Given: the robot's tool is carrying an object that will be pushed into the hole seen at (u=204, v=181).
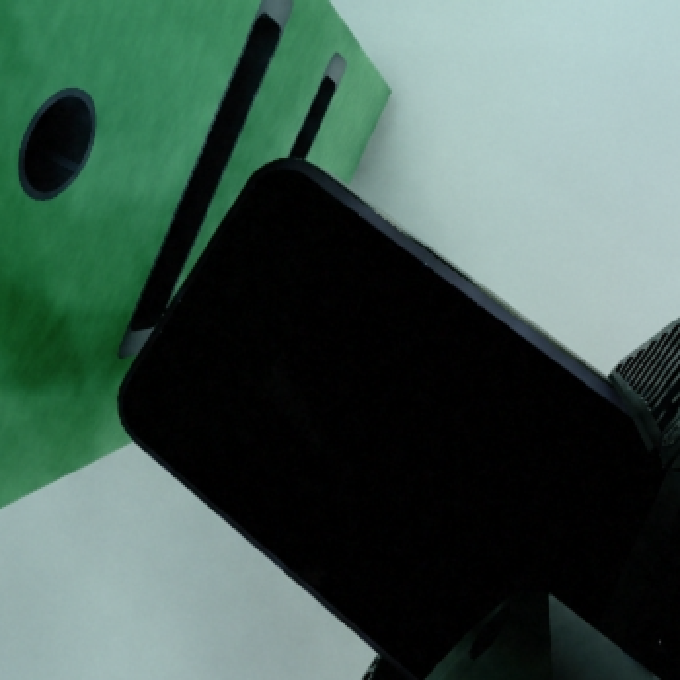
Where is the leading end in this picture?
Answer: (194, 282)
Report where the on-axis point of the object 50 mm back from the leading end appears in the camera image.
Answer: (356, 411)
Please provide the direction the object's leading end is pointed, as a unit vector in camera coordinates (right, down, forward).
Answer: [-0.77, -0.61, 0.17]
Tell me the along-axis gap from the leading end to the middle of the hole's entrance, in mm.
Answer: 9.7 mm
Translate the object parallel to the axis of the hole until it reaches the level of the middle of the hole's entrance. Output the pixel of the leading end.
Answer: (159, 263)
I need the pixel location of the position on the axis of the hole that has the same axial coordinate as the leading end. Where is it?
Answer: (239, 198)
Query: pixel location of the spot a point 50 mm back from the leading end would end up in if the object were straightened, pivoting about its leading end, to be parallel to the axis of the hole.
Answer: (380, 377)
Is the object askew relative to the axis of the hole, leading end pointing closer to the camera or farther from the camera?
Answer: farther
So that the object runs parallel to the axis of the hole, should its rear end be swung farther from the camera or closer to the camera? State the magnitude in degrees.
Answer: farther, 6 degrees
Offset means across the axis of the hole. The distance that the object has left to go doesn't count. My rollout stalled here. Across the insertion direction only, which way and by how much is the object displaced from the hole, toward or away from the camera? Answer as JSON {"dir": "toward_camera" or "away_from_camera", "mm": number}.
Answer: {"dir": "toward_camera", "mm": 3.3}
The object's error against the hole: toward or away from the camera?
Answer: Toward
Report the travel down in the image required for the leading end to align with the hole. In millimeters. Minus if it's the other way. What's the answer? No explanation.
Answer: -22.6
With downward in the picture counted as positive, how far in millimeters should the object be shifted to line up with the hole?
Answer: -22.6 mm
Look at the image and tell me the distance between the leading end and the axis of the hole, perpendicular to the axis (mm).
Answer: 22.8 mm
